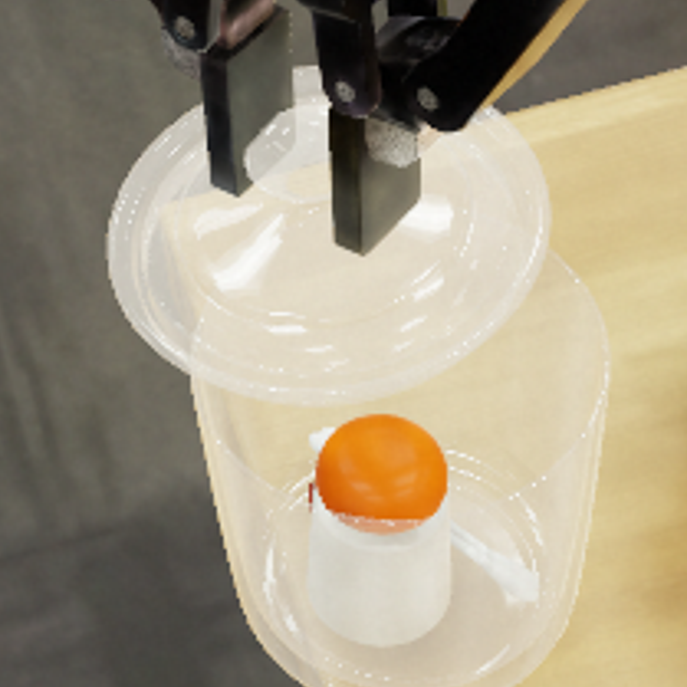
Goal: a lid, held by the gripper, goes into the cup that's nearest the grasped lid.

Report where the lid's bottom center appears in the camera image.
[328, 252]
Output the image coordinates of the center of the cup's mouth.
[395, 353]
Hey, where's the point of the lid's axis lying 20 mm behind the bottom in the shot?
[317, 192]
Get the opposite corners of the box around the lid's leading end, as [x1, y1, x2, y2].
[138, 112, 526, 408]
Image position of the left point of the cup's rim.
[195, 362]
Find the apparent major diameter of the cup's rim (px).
406
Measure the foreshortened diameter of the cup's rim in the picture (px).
309
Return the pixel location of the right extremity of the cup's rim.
[603, 343]
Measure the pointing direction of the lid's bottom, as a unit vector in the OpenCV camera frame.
[0.24, 0.63, 0.74]
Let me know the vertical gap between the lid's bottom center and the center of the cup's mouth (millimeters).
15.8
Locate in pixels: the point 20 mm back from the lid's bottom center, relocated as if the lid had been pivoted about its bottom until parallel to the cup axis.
[323, 190]
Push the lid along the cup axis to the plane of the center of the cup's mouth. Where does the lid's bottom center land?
[331, 299]
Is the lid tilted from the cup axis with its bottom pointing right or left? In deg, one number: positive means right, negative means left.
4
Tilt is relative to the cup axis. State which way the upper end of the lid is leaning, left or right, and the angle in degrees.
Left, 4 degrees
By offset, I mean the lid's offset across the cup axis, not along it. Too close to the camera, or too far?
Too far.
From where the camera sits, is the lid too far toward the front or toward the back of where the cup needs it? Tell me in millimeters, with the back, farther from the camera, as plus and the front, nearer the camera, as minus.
+16.2 mm
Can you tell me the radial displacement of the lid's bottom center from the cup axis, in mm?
20.9
